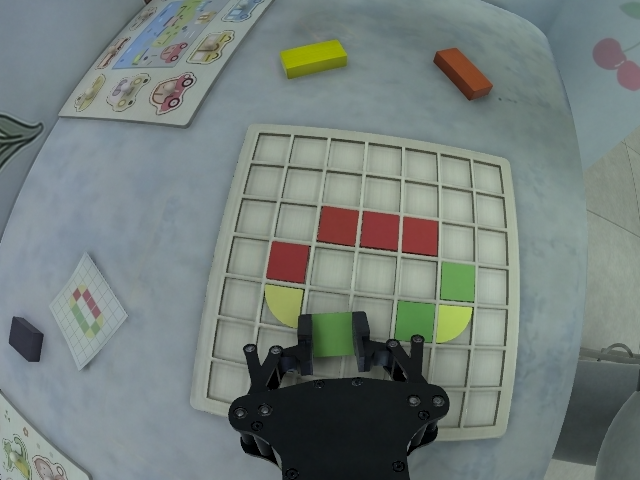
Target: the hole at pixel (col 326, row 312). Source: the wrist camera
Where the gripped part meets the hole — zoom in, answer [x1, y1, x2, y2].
[250, 230, 400, 380]
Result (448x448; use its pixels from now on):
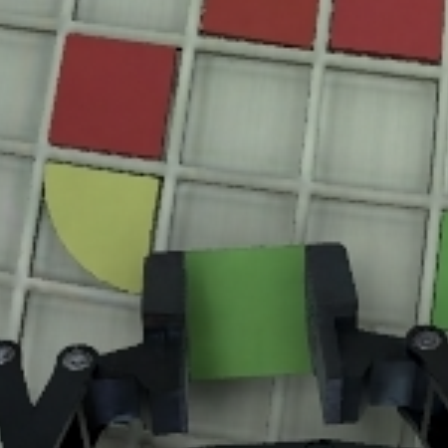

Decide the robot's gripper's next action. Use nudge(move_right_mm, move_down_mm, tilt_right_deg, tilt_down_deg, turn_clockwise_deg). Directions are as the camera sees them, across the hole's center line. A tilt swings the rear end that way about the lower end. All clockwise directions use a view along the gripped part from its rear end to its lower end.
nudge(-3.5, -13.9, -1, -5, 11)

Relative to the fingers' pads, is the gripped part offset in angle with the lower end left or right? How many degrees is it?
Can't tell exactly from this view: somewhere between 5° left and 34° right. A closer look or another angle would help.
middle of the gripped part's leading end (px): [246, 311]
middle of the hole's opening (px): [229, 246]
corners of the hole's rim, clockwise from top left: [176, 177], [298, 192], [283, 315], [159, 298]
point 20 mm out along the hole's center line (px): [228, 240]
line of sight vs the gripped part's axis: 7°
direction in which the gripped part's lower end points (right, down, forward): [0.01, 0.20, 0.98]

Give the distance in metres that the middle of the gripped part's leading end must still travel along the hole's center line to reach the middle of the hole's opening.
Can't tell exactly when looking along the axis: probably 0.0000 to 0.0200 m. A look from the side would settle it.
